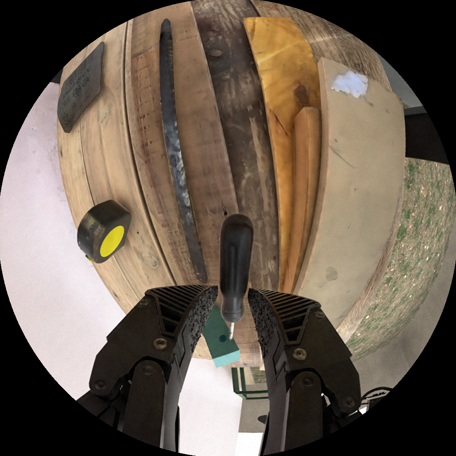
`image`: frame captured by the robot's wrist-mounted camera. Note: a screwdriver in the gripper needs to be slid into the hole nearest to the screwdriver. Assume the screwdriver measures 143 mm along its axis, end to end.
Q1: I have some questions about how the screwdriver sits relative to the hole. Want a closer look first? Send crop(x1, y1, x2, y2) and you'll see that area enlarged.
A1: crop(190, 290, 290, 390)
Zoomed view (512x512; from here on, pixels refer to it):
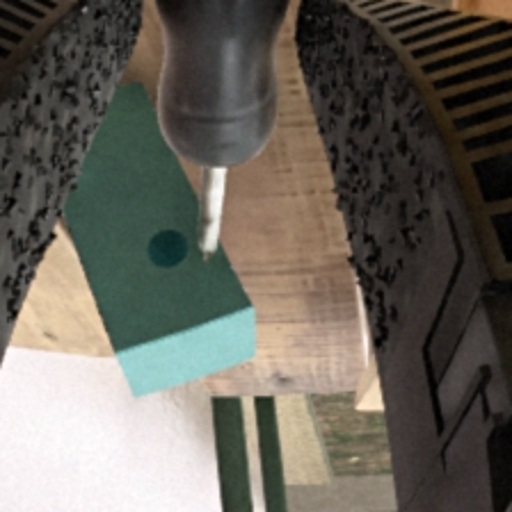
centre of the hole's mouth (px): (167, 248)
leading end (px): (206, 259)
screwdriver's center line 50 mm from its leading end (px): (217, 140)
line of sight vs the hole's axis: 28 degrees
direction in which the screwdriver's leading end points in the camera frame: [-0.03, 0.91, 0.41]
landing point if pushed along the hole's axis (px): (206, 260)
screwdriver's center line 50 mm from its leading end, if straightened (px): (190, 134)
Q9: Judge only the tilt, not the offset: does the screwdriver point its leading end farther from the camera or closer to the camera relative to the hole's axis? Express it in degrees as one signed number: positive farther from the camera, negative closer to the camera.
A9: 2
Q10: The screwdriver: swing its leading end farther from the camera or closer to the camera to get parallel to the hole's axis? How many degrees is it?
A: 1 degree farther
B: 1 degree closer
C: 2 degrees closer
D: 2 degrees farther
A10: C
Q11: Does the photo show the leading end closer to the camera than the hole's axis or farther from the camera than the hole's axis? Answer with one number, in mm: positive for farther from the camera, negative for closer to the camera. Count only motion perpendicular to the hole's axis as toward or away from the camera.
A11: -4.7
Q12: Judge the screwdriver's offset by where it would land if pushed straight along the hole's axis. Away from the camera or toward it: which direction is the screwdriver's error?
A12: Toward the camera.
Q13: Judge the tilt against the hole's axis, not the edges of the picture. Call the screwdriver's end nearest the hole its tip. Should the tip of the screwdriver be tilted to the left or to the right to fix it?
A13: The tip should be tilted to the right.
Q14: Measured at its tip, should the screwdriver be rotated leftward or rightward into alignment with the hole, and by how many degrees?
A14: Rightward, 5°
